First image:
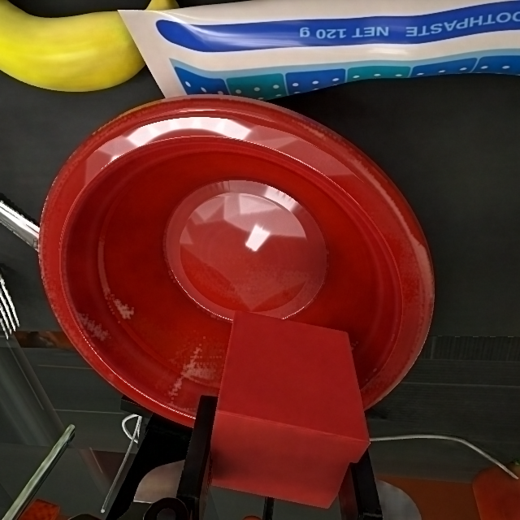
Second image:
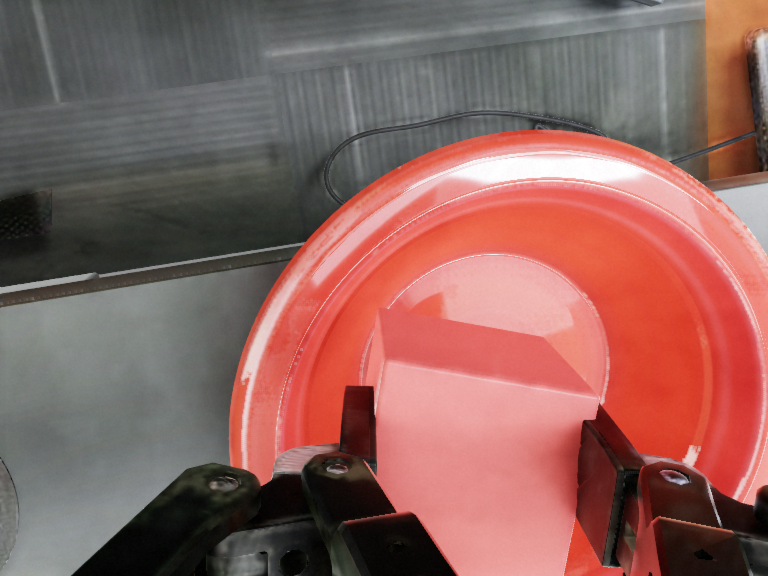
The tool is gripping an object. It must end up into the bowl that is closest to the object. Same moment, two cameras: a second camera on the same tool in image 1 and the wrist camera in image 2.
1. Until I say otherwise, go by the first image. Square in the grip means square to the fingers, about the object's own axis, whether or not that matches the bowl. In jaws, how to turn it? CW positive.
-8°
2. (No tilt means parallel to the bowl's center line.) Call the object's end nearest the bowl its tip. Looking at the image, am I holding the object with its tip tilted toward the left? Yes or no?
Yes
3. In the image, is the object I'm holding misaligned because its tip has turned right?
No
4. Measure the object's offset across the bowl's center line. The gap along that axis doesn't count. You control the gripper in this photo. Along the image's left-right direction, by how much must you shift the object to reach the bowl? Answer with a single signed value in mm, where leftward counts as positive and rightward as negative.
+30.9 mm
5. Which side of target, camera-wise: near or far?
Far.
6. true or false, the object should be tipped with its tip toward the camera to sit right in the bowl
false
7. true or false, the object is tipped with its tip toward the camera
true
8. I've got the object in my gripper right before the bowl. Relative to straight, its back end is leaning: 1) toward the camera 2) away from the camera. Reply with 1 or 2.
2
